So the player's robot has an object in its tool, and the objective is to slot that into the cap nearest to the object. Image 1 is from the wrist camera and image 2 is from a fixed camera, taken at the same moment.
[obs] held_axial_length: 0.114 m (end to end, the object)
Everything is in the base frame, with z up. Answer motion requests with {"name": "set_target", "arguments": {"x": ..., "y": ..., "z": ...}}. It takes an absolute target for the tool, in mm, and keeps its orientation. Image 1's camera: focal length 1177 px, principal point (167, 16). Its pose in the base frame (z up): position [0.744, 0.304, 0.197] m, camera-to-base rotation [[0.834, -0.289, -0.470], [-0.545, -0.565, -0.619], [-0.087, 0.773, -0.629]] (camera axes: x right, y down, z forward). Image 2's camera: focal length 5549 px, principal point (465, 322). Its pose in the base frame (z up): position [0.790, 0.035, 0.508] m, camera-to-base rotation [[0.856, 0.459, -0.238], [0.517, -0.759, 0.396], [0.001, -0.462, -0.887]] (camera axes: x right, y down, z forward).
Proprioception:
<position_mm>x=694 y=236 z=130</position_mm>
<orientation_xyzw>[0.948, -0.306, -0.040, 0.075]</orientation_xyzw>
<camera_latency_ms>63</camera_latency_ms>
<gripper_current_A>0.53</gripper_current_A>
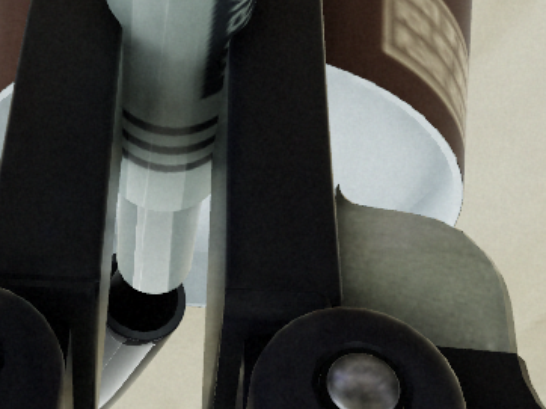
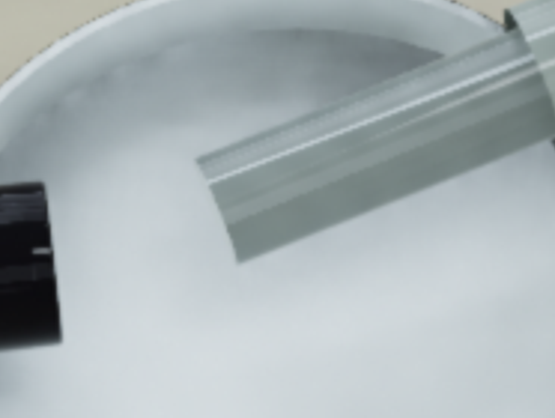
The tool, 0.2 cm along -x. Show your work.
Now at x=694 y=236 z=130
Move by x=-2 y=0 z=0
x: 694 - 2 = 692
y: 236 + 0 = 236
z: 130 + 0 = 130
=> {"name": "set_target", "arguments": {"x": 692, "y": 236, "z": 130}}
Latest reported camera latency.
63 ms
